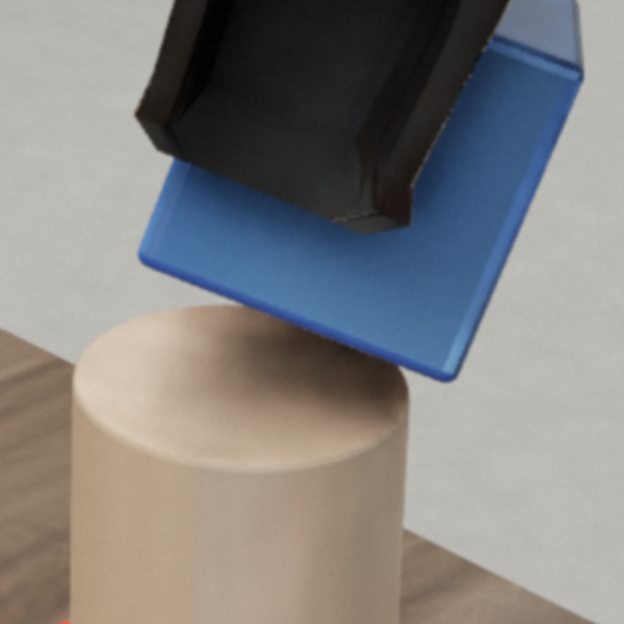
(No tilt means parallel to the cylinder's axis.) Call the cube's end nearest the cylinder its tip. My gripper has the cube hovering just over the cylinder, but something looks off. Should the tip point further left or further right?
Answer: Further right.
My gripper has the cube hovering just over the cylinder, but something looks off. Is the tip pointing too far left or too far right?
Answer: Too far left.
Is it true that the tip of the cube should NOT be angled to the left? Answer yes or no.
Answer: yes
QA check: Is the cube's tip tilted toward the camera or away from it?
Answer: The tip is tilted 10° toward the camera.
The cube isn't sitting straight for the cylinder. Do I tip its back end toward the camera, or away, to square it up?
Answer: Toward
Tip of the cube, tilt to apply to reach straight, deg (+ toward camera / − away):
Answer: -10°
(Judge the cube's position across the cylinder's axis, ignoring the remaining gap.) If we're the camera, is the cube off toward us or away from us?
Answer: away from us
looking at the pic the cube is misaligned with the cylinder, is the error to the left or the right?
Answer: to the right
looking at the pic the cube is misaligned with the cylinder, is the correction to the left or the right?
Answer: to the left
